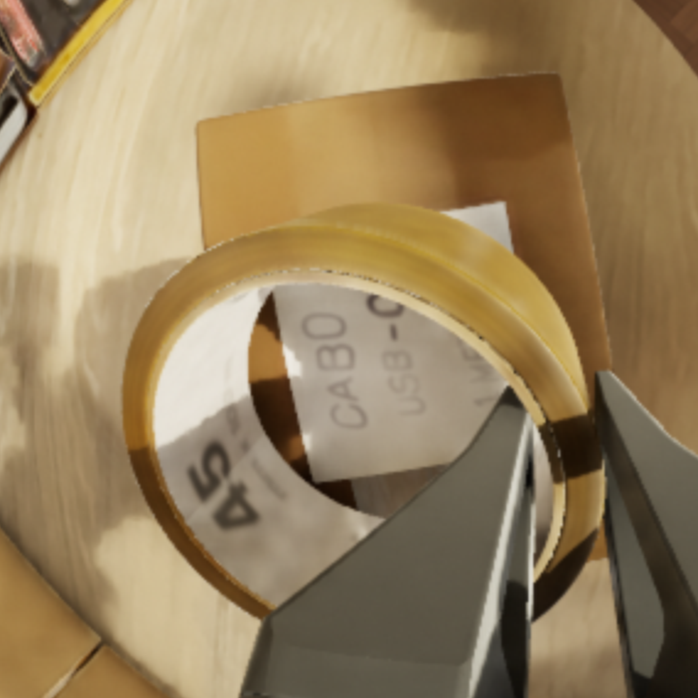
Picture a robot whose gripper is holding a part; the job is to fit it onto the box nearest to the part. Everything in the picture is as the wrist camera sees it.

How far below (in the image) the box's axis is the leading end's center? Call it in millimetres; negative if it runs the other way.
6.5
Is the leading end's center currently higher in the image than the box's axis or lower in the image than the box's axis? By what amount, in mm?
lower, 6.5 mm
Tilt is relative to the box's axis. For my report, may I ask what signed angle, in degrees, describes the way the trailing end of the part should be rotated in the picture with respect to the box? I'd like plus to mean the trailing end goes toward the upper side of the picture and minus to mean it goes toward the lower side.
+11°
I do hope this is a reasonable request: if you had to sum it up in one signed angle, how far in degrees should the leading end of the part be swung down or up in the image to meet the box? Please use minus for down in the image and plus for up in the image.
-11°
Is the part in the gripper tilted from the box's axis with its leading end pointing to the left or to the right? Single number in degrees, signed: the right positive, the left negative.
7
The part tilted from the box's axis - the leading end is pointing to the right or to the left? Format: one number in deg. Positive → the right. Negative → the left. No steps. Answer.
7
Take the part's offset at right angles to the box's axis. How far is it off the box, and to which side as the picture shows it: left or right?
3.5 mm to the left
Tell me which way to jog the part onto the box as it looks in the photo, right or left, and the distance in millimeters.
Right, 3.5 millimeters
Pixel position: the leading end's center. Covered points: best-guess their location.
(388, 394)
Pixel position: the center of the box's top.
(407, 358)
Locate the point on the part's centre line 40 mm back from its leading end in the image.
(342, 478)
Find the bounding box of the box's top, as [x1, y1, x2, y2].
[196, 71, 636, 605]
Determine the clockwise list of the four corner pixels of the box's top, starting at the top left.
(196, 121), (560, 71), (636, 556), (284, 605)
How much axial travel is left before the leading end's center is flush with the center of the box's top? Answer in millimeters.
Unclear from nearly end-on: probably 14 to 31 mm. A look from the side would help.
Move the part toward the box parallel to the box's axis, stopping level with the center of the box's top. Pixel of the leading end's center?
(395, 382)
